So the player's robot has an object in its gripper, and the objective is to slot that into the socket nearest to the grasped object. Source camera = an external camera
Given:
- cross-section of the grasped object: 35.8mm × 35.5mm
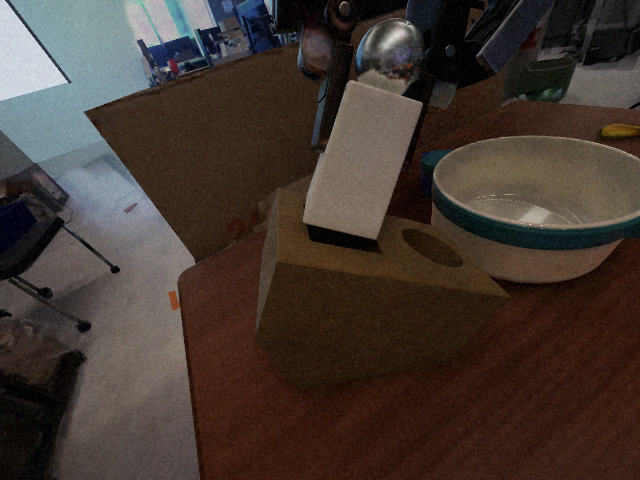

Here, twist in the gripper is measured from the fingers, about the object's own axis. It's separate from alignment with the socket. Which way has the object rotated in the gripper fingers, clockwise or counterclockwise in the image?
Clockwise

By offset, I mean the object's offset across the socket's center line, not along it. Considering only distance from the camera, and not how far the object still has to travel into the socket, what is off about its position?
It is too far from the camera

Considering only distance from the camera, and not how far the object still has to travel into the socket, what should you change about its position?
Move it closer to the camera

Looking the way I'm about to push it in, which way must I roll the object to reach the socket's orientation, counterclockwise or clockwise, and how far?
Counterclockwise, 9°.

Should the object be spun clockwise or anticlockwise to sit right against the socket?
anticlockwise

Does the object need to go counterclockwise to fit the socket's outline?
Yes

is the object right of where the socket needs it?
no

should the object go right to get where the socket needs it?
yes

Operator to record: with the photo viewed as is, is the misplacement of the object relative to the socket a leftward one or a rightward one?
Leftward

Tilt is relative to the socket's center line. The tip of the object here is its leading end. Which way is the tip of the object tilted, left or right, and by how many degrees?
Right, 3 degrees
